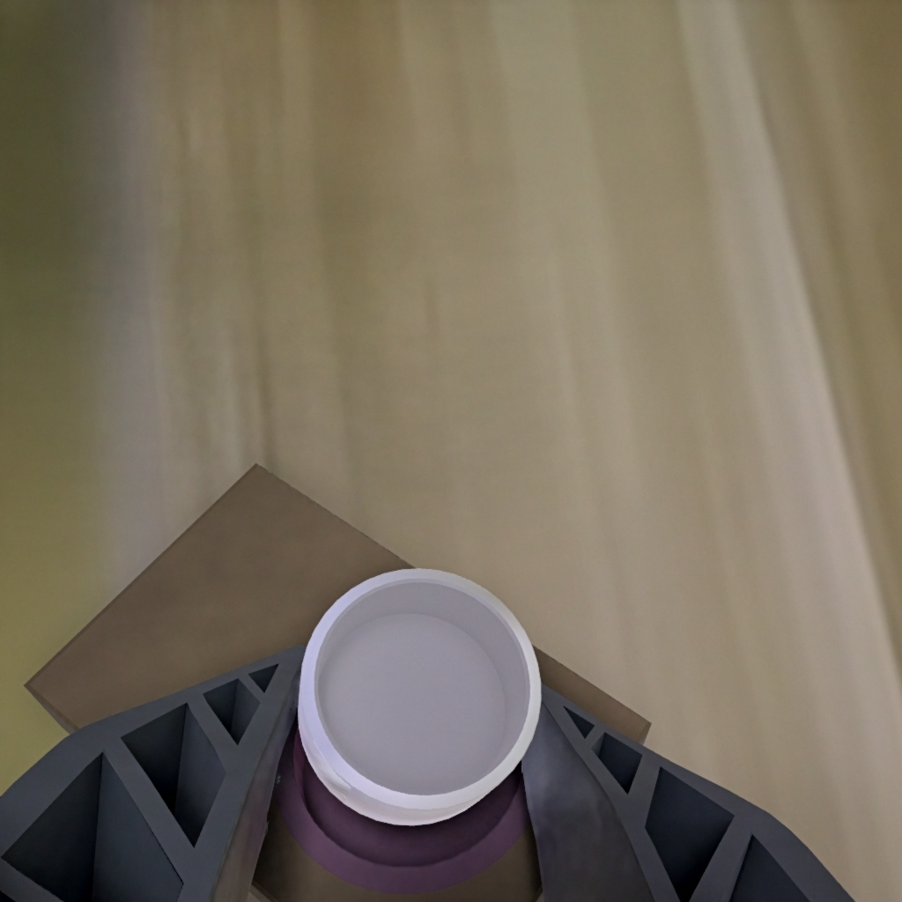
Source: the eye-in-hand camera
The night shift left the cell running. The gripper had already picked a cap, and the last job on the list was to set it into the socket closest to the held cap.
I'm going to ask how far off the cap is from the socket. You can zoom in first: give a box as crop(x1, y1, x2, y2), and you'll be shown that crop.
crop(180, 472, 610, 902)
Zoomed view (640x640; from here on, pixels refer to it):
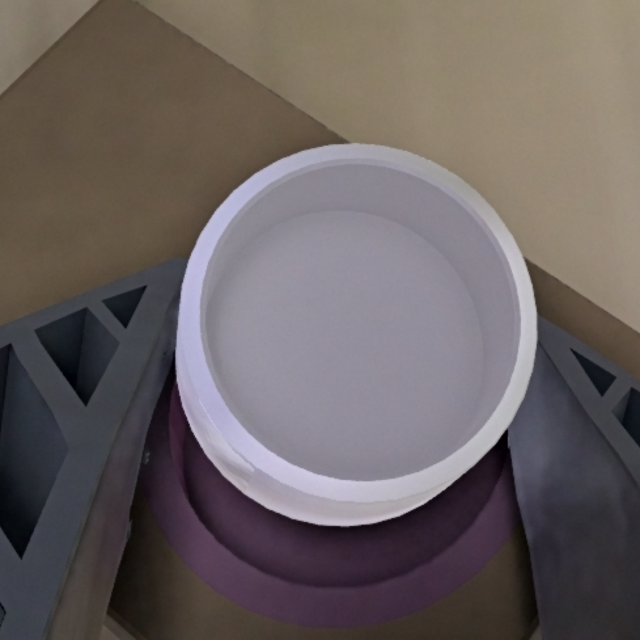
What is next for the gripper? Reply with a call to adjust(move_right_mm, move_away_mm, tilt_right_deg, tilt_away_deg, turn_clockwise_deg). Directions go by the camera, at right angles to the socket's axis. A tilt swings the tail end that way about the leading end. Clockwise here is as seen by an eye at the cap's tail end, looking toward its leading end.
adjust(-0.6, -2.2, -9, 10, 0)
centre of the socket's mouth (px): (340, 407)
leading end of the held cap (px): (340, 354)
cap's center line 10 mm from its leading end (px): (355, 325)
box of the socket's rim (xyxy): [170, 249, 512, 587]
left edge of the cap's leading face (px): (175, 377)
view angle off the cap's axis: 14°
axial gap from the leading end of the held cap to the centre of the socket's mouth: 6.2 mm
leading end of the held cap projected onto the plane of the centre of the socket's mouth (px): (344, 381)
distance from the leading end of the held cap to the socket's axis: 2.3 mm
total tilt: 13°
